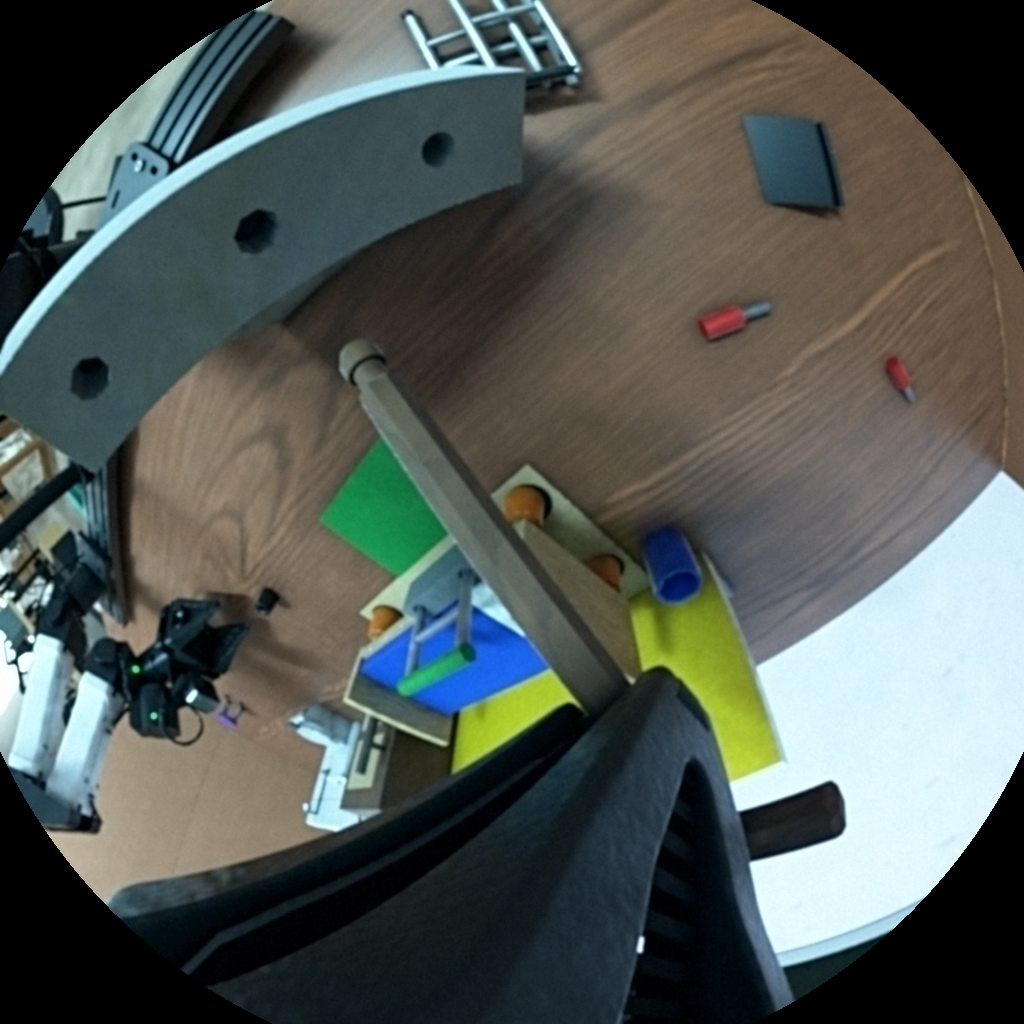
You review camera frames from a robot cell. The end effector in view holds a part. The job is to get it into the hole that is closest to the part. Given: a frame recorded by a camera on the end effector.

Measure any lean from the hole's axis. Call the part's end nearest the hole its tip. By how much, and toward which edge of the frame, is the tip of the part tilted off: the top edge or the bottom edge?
6° toward the top edge
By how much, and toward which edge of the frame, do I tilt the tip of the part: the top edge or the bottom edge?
6° toward the bottom edge
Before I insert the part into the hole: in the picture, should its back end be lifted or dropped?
Lifted
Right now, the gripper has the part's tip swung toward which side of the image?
Right
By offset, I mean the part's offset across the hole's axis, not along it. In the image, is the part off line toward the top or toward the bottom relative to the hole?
Toward the bottom
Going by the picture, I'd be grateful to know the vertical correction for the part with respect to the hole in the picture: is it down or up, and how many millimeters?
Up, 6.3 mm
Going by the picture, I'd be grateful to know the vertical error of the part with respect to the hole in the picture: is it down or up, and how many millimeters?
Down, 6.3 mm
